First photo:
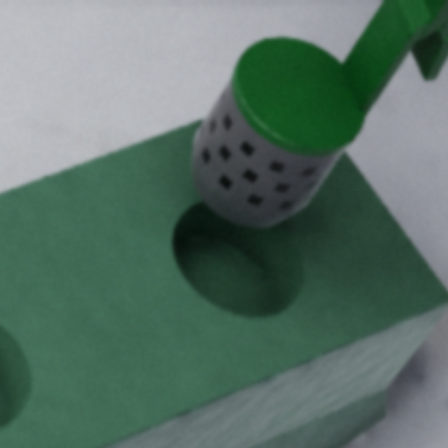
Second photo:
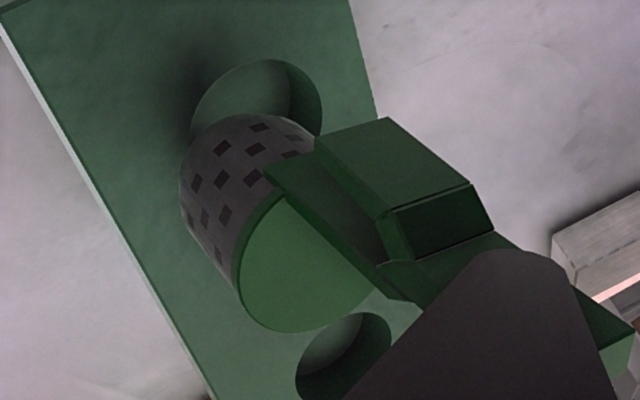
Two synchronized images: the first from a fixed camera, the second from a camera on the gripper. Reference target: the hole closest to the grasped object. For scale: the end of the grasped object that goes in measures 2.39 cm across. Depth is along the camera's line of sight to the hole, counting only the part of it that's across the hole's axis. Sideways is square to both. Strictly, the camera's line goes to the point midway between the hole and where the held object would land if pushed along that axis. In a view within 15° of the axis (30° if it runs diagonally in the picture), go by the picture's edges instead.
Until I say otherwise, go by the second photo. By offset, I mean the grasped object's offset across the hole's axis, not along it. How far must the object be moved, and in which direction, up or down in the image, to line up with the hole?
7 mm up
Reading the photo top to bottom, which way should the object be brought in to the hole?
Toward the top
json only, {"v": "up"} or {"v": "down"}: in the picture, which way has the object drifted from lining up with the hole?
{"v": "down"}
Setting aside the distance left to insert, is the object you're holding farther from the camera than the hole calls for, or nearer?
Nearer
